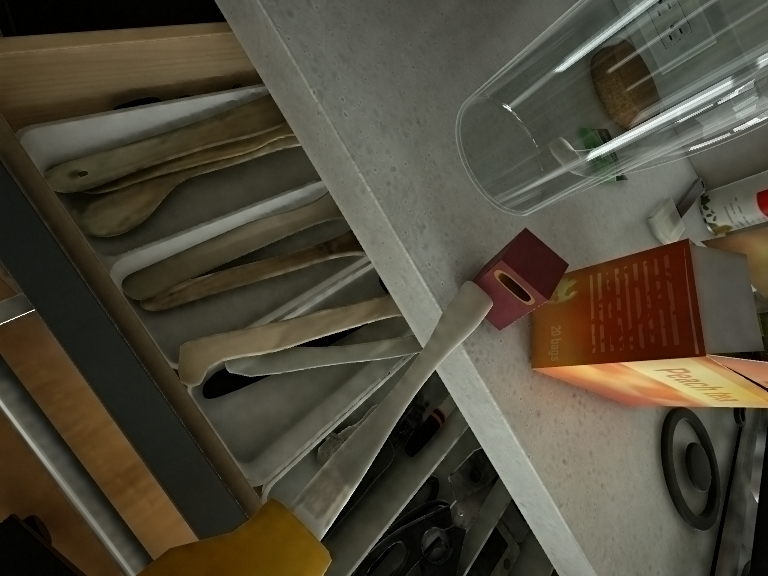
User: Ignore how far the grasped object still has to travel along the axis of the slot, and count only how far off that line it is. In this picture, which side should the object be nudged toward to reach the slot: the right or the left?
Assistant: It should be nudged toward the right.
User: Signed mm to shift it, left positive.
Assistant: -15 mm
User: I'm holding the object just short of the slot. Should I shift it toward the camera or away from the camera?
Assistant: I should shift it toward the camera.
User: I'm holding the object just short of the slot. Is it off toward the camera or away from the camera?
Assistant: It's off away from the camera.
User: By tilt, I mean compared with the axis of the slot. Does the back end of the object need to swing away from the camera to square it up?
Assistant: Yes
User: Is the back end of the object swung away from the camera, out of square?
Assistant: No
